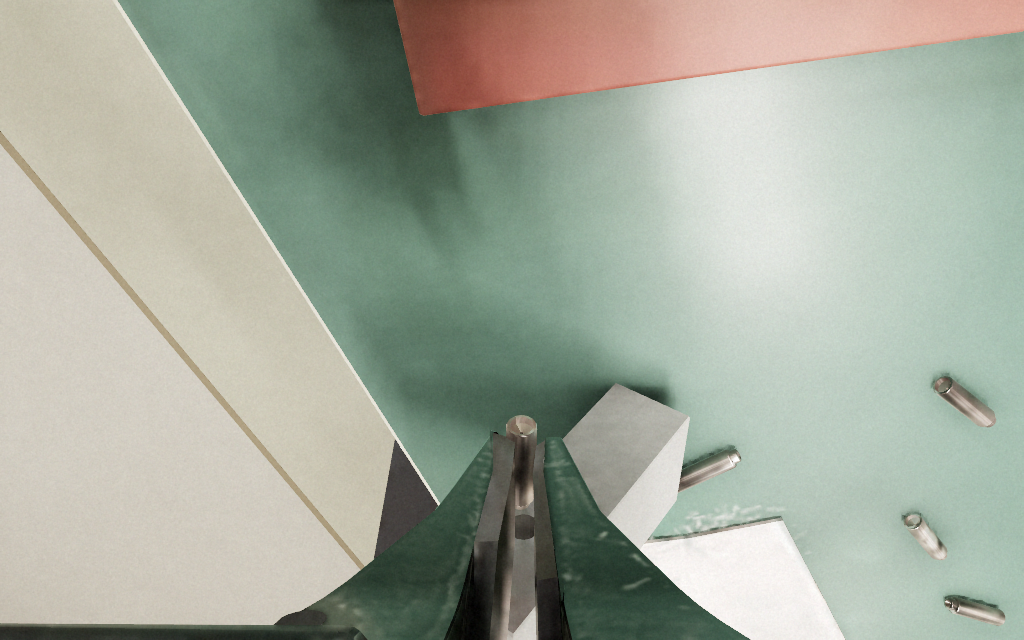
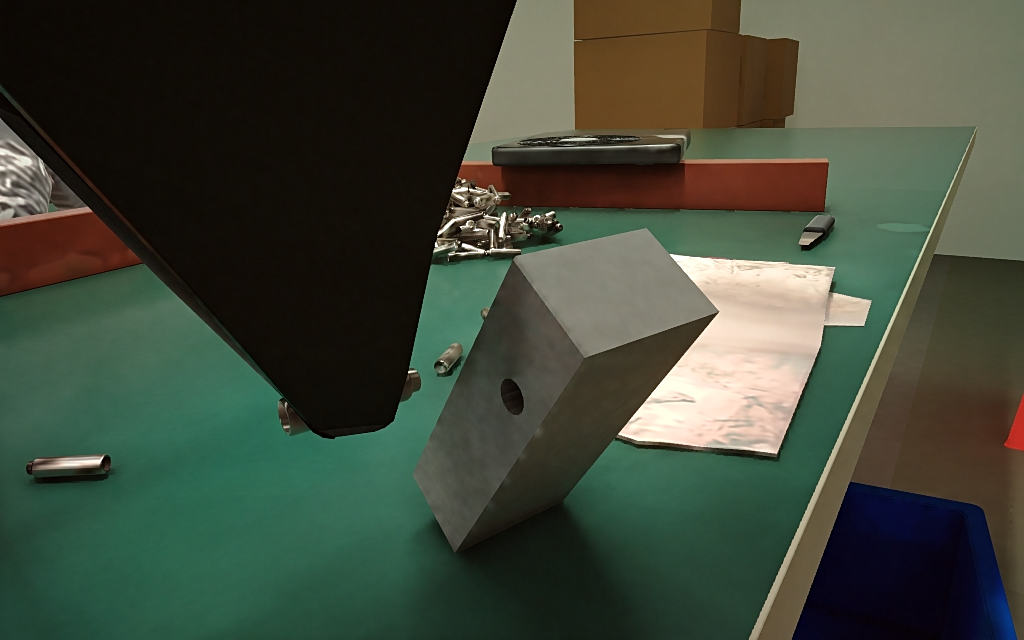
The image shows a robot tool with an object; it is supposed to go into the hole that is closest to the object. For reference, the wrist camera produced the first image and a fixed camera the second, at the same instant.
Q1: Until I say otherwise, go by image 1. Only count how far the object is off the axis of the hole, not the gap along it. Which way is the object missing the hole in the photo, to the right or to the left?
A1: It's missing it to the left.

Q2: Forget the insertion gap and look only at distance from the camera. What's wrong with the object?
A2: Too close to the camera.

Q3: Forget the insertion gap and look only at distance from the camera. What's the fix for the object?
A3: Move it away from the camera.

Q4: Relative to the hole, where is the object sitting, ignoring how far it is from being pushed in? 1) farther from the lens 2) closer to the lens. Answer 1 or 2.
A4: 2
